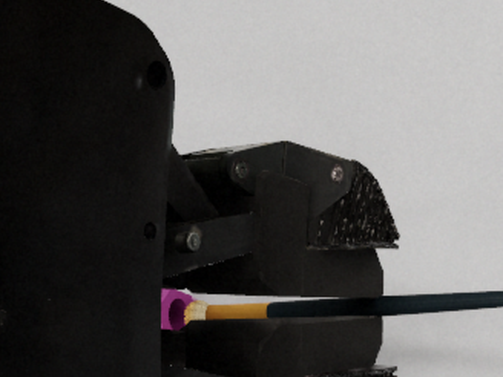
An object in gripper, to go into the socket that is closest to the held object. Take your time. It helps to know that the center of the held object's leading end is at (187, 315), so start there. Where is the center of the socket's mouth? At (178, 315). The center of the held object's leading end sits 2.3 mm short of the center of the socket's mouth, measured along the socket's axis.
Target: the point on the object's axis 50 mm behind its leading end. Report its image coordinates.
(269, 311)
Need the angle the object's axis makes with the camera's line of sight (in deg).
40 deg
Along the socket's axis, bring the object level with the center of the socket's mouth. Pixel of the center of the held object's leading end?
(184, 315)
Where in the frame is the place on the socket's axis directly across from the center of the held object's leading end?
(181, 315)
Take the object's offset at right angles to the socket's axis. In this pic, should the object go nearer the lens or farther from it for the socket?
Nearer
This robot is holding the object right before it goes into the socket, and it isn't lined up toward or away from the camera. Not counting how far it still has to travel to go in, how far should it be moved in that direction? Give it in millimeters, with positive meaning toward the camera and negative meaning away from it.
+3.6 mm
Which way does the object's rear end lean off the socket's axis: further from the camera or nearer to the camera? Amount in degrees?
0 deg
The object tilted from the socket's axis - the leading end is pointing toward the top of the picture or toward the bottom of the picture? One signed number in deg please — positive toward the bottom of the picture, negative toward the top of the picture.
0
